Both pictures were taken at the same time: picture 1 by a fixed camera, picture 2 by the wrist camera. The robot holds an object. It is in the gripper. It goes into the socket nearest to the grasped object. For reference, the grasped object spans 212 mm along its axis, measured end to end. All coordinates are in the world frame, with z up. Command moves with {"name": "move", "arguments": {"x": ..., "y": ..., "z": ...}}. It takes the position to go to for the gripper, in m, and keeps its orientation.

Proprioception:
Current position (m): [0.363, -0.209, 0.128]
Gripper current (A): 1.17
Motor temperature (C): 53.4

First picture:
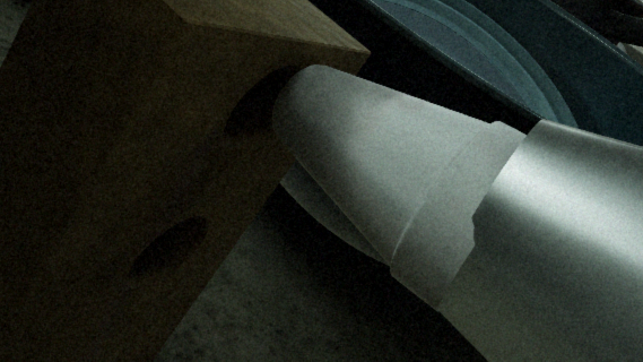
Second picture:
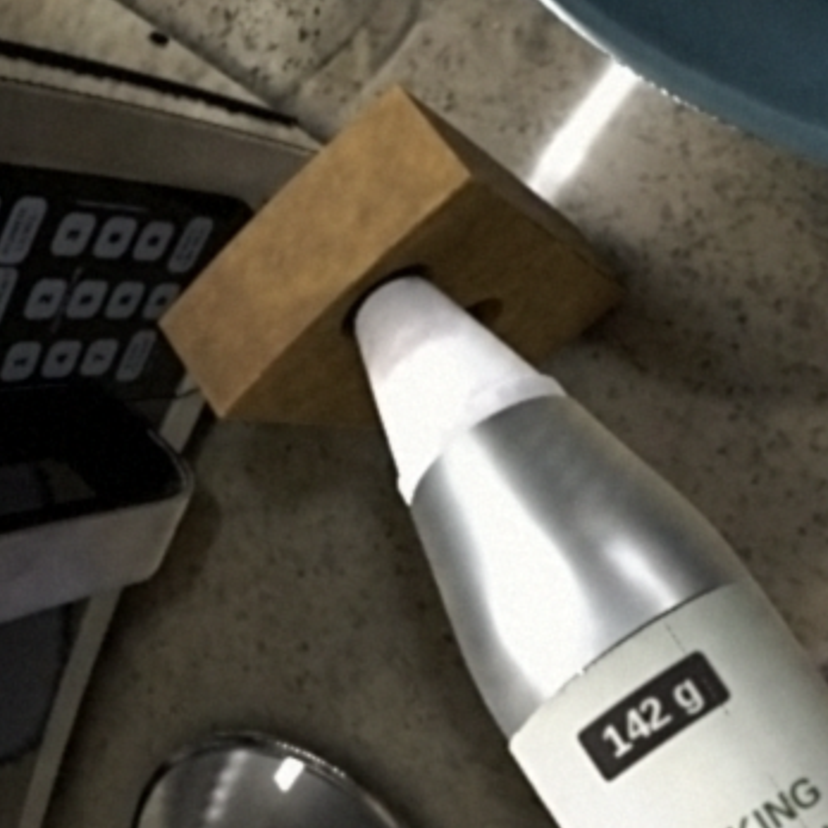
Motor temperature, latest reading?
53.4 C
